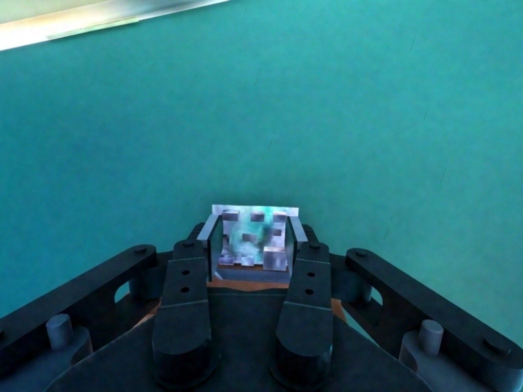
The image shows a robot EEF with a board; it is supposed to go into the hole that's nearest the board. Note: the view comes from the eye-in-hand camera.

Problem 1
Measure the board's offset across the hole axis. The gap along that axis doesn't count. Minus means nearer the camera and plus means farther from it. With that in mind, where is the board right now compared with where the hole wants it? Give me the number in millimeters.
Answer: +7.8 mm
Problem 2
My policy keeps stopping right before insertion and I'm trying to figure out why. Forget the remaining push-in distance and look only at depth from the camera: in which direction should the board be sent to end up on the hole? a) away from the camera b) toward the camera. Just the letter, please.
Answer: b
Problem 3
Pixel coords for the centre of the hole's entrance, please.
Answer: [259, 275]
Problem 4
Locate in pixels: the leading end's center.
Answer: [253, 266]
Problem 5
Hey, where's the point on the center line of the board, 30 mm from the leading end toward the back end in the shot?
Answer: [254, 221]
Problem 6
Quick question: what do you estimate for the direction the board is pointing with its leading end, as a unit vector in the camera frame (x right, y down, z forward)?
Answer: [-0.02, 0.97, 0.24]
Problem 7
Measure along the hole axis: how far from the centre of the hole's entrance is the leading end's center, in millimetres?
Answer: 1.8 mm
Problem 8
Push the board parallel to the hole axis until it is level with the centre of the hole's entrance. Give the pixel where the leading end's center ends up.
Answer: [253, 269]
